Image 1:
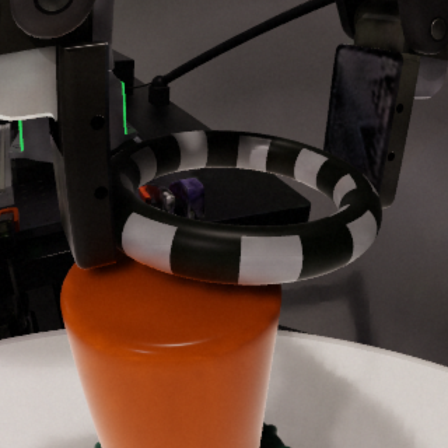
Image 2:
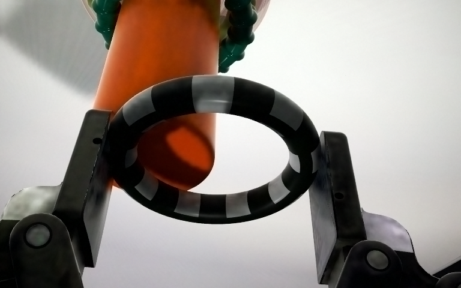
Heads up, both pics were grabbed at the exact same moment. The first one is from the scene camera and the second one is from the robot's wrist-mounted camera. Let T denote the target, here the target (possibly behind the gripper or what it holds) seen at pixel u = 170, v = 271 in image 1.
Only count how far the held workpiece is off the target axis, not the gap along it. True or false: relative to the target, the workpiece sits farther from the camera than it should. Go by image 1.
True
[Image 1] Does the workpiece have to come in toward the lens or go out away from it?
in
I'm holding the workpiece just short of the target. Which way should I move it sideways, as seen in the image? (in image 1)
Left.
